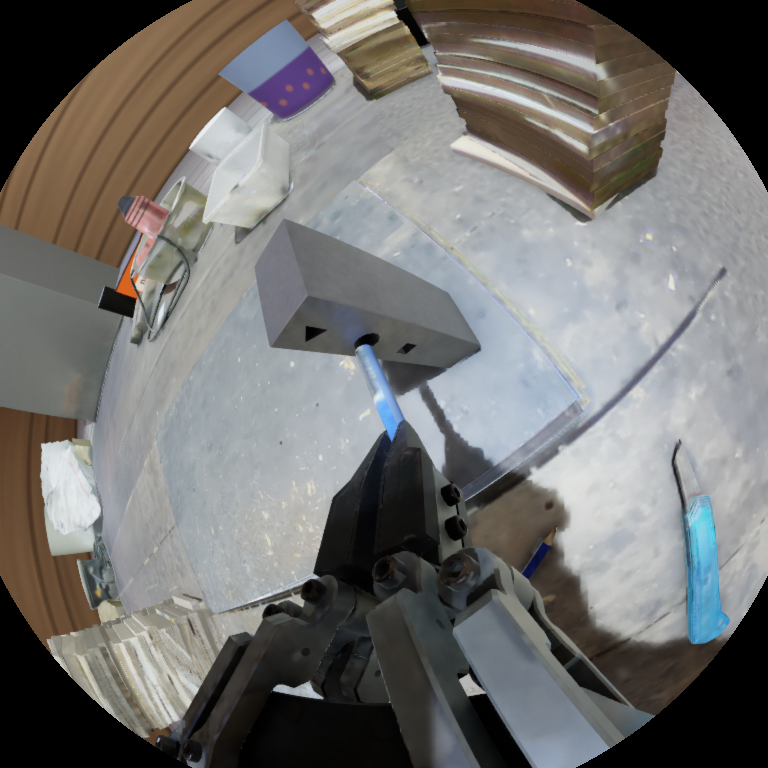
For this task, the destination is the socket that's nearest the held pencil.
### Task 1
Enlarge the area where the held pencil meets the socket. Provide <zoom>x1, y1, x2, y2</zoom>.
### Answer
<zoom>300, 300, 420, 420</zoom>
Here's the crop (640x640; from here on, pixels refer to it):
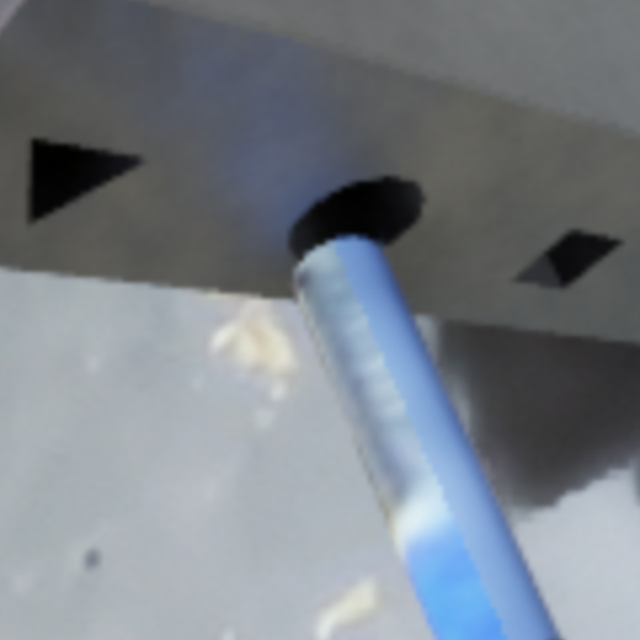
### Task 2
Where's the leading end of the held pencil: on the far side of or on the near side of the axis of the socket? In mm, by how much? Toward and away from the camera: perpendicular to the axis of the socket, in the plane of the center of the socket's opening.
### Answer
4 mm to the far side
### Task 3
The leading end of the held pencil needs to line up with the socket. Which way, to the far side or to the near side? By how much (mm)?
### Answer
4 mm to the near side
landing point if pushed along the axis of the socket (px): [332, 257]
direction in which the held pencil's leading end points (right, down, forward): [-0.34, -0.75, 0.56]
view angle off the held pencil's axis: 48.3 deg
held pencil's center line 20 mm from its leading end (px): [417, 452]
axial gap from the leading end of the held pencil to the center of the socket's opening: 2 mm
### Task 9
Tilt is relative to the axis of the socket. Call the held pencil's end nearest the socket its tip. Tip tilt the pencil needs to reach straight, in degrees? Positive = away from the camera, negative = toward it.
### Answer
-13.6°
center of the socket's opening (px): [356, 222]
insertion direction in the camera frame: [-0.37, -0.86, 0.35]
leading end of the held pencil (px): [339, 273]
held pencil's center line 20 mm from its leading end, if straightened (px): [426, 479]
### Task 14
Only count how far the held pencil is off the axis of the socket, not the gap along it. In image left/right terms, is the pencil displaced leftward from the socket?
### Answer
Yes
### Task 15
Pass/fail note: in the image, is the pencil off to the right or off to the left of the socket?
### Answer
Off to the left
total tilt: 13.6 deg
